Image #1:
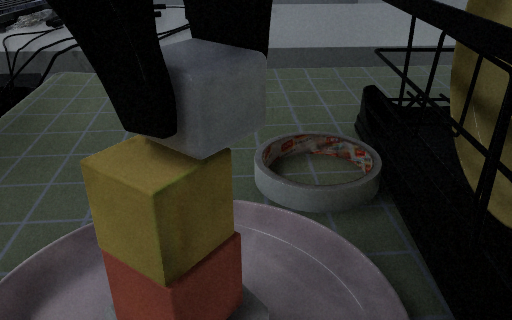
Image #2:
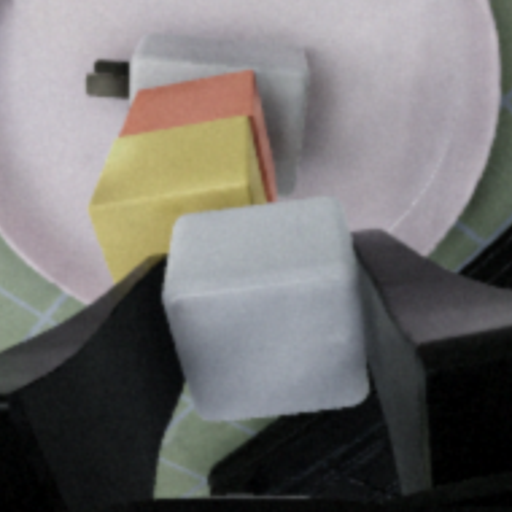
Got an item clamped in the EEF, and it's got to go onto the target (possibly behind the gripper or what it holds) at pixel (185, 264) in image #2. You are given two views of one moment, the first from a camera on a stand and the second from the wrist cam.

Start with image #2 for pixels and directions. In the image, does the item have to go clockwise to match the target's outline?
No.
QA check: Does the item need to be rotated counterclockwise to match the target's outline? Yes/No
Yes
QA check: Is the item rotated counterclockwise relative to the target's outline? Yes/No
No
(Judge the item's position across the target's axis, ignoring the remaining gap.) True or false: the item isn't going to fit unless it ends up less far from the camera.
False
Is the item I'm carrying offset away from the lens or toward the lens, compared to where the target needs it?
It's offset toward the lens.
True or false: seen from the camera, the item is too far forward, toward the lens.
True
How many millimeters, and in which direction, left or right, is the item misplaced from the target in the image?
17.2 mm, right
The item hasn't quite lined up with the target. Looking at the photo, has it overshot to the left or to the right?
It has overshot to the right.
